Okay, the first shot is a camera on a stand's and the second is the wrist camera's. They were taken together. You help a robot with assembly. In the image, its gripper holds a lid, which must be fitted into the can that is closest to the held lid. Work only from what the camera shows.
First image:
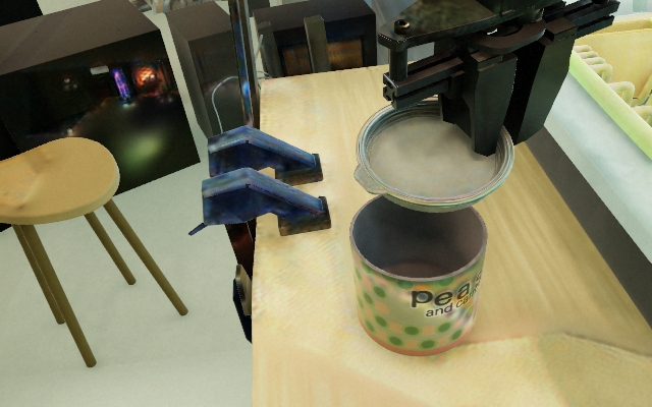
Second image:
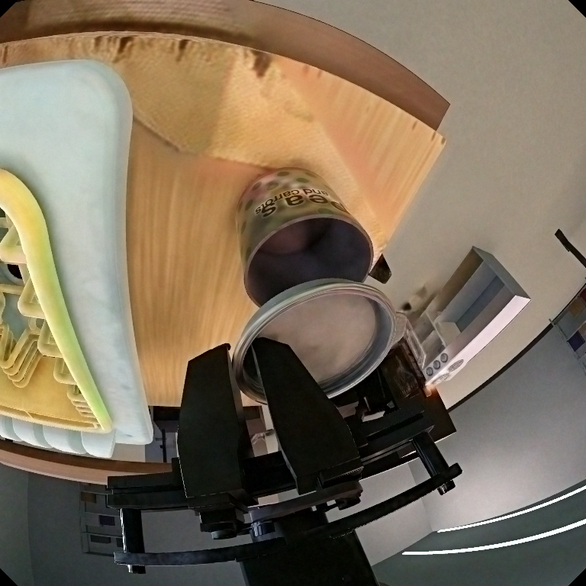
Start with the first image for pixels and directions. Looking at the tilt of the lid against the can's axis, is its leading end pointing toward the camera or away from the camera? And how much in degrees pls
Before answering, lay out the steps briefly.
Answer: Leading end at (431, 160)
10 mm back along its center line: (433, 143)
If it were straight, that would be at (432, 140)
The difference has a component of 2.3 px toward the camera
At about 1.33 px/mm, that's 2.3 / 1.33 = 1.7 mm
Its tail end leans asin(1.7 / 10) = 10° that way, so its leading end points away from the camera
So: away, 10°
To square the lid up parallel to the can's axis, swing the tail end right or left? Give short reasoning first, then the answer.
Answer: Leading end at (431, 160)
10 mm back along its center line: (433, 143)
If it were straight, that would be at (432, 140)
The difference has a component of 1.0 px right
At about 2.44 px/mm, that's 1.0 / 2.44 = 0.4 mm
Its tail end leans asin(0.4 / 10) = 2° that way, so its leading end points left
So: left
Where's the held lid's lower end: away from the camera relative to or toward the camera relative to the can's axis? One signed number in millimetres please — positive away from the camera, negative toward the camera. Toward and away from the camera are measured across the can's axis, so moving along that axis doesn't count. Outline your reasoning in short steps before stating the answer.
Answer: The first image: leading end at (431, 160), can at (417, 229)
The second image: leading end at (313, 341), can at (311, 273)
Let g be the gap along the axis, d the offset away from the first image's camera, and s the offset to the right in the first image
s ≈ 5.3 mm
In the first image it looks 30.0 mm out along the axis: 0.73 g + 0.68 d - 0.01 s = 30.0
In the second image it looks -9.5 mm across the axis (right is positive): -0.8 d - 0.6 s = -9.5
Solving: g = 33.8 mm, d = 7.9 mm
So: +7.9
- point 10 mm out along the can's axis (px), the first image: (417, 213)
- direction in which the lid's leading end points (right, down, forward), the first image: [0.08, 0.64, 0.76]
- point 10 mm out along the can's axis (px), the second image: (318, 288)
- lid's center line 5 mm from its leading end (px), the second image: (317, 350)
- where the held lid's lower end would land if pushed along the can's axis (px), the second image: (293, 282)
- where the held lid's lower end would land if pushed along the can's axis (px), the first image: (429, 218)
